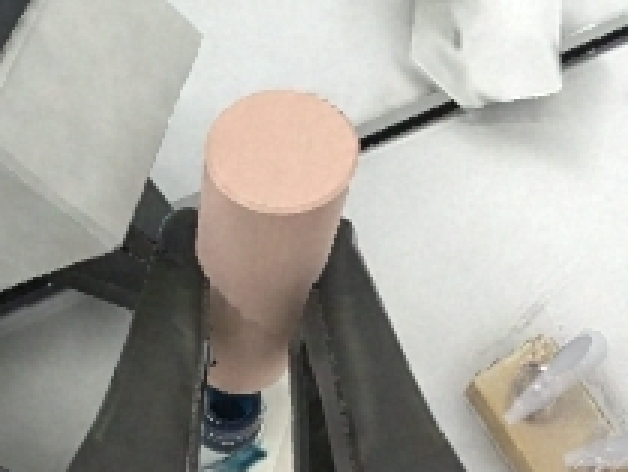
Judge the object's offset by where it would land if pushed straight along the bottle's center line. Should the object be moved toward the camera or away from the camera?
toward the camera
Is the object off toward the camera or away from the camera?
away from the camera
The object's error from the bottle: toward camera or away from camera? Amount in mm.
Away from camera, 2.1 mm.
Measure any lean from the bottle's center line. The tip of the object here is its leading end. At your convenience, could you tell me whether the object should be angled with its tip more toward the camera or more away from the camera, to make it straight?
Toward
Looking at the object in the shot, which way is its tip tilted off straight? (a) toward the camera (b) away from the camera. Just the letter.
b
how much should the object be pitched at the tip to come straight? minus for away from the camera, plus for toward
+4°
